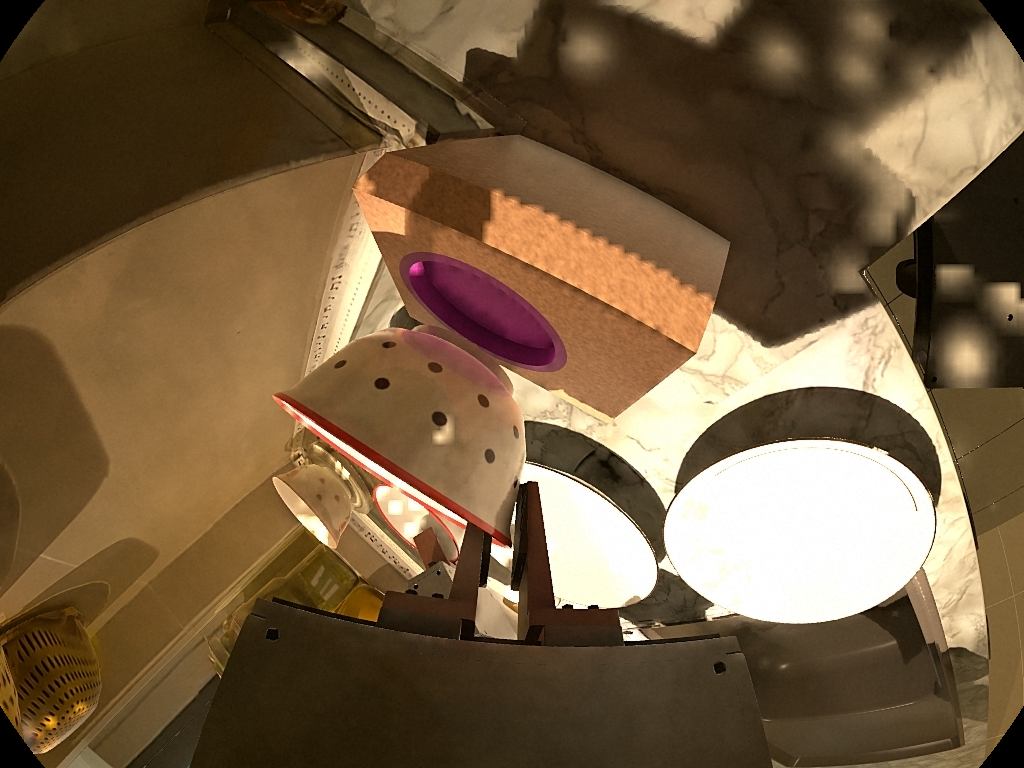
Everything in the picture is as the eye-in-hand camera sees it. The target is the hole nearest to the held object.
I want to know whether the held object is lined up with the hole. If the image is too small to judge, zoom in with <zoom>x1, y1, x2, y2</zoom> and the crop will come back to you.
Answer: <zoom>270, 180, 640, 550</zoom>
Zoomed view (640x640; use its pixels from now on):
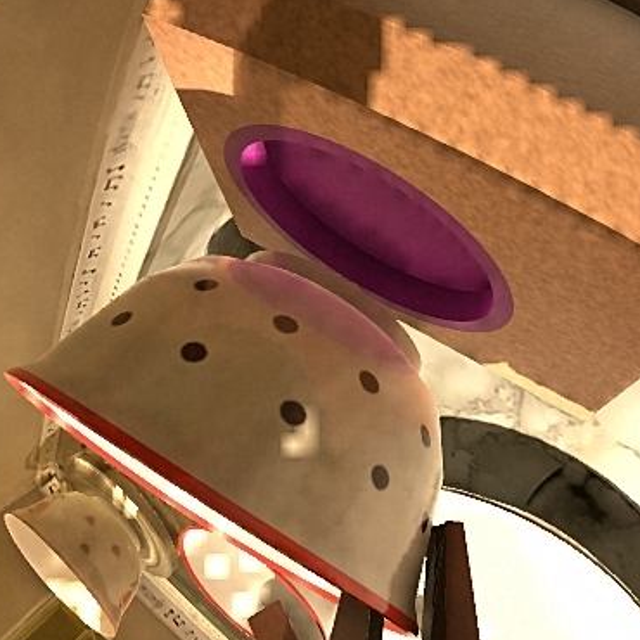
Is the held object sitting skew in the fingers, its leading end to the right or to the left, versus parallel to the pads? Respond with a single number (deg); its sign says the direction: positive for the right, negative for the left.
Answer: 23
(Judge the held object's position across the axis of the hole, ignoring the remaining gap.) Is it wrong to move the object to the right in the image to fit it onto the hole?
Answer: Yes
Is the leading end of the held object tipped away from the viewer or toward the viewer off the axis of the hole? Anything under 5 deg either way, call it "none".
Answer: Away
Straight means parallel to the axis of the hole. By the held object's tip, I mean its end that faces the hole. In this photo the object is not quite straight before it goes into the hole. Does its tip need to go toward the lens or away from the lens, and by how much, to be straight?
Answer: Toward the lens, 8°
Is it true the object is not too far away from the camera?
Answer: No
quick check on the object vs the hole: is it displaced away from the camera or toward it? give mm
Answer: away from the camera, 6.7 mm
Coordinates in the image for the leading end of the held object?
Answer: [330, 319]
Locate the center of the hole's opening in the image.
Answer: [362, 238]
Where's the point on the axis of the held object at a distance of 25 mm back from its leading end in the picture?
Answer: [278, 398]
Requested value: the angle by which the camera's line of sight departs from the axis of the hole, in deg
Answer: 70 deg
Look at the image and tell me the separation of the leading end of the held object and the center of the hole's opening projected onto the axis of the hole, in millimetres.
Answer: 21.2 mm
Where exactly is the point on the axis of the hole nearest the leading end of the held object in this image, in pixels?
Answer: [319, 305]
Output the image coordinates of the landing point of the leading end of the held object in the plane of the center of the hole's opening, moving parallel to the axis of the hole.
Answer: [371, 254]
